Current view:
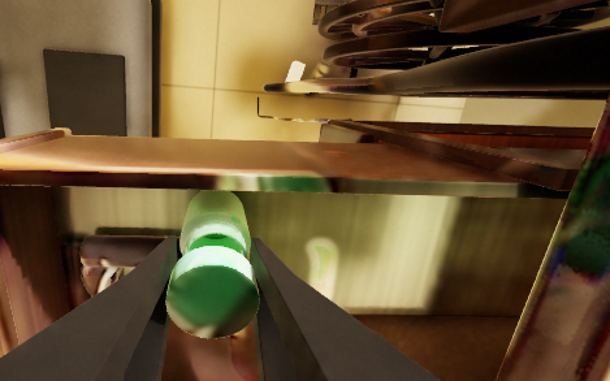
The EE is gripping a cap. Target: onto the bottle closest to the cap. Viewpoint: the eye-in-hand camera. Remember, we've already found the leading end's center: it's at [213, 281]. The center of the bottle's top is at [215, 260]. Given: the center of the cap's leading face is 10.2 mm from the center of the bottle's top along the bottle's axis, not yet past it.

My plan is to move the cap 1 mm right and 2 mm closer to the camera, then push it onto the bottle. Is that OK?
No. Tilt the cap's tail end 3° closer to the camera, pivoting on its leading end. Then make that move, and guide it straight on.
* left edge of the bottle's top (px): [181, 260]
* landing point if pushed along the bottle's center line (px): [213, 265]
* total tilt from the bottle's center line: 3°
